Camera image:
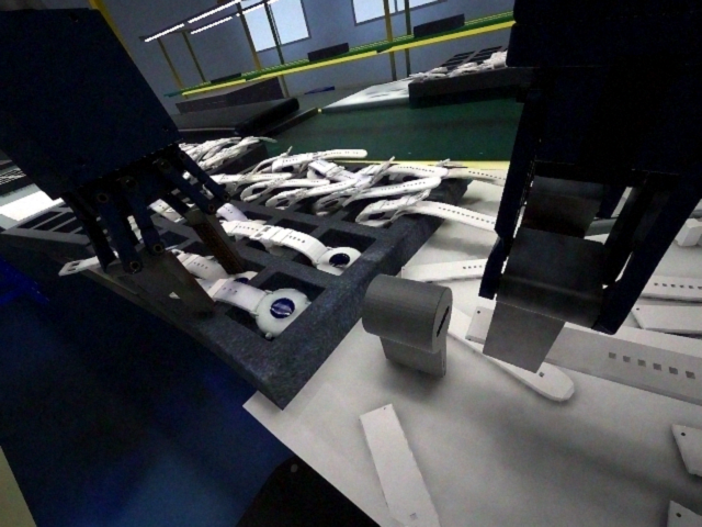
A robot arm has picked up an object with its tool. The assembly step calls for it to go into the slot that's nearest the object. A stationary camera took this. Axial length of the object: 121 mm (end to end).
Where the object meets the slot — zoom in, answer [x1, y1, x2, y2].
[322, 120, 702, 500]
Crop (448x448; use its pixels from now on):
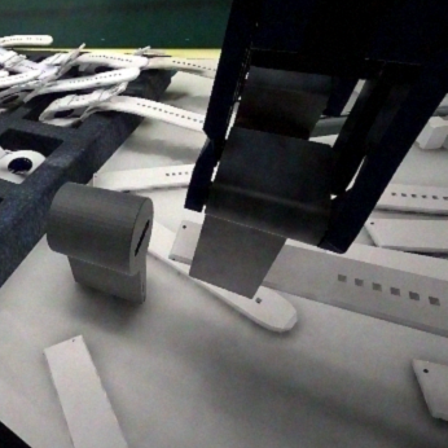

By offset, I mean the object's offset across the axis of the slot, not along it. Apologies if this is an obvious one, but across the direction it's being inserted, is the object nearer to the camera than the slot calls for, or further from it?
nearer
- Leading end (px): x=175, y=238
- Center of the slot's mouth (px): x=142, y=236
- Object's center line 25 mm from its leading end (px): x=242, y=255
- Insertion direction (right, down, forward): [-0.84, -0.16, 0.51]
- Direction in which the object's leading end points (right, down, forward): [-0.84, -0.17, 0.52]
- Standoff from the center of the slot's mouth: 16 mm
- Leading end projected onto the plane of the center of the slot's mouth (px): x=138, y=229
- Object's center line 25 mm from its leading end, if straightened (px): x=242, y=255
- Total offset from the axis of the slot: 11 mm
